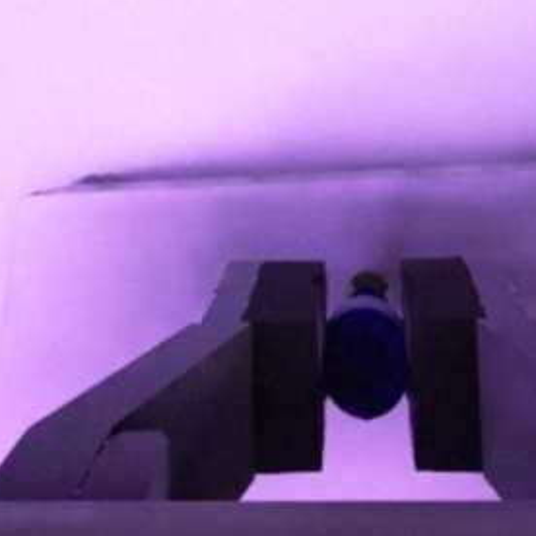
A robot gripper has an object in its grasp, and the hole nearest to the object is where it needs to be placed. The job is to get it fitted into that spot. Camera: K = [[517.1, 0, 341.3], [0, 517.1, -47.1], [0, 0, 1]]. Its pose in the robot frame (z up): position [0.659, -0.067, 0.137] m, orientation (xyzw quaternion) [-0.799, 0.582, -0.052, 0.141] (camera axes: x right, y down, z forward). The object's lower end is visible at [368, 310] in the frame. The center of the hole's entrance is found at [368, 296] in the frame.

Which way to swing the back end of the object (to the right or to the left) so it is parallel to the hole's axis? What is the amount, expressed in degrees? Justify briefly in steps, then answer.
Leading end at [368, 310]
20 mm back along its center line: [365, 343]
If it were straight, that would be at [364, 361]
The difference has a component of 0.4 px to the right
At about 6.81 px/mm, that's 0.4 / 6.81 = 0.1 mm
Its back end leans asin(0.1 / 20) = 0° that way
Final answer: 0°
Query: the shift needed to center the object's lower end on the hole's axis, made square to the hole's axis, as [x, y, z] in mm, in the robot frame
[0.2, 0.2, 0.0]
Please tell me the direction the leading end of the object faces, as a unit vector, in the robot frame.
[-0.11, -0.02, -0.99]
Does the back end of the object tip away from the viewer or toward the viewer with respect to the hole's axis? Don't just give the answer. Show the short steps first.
Leading end at [368, 310]
20 mm back along its center line: [365, 343]
If it were straight, that would be at [364, 361]
The difference has a component of 17.1 px toward the viewer
At about 7.9 px/mm, that's 17.1 / 7.9 = 2.2 mm
Its back end leans asin(2.2 / 20) = 6° that way, so its leading end points away from the viewer
Final answer: Toward
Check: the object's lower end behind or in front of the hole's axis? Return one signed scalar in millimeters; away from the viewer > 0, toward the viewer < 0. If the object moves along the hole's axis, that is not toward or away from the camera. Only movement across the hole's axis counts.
+0.2
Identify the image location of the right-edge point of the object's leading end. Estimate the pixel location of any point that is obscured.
[390, 314]
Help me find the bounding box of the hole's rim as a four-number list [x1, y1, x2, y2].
[346, 271, 391, 323]
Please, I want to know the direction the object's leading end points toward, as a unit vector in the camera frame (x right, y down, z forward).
[0.07, 0.39, 0.92]
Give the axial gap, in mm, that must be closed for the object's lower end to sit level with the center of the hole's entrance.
6.3 mm
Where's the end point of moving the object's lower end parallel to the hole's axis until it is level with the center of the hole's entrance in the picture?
[369, 298]
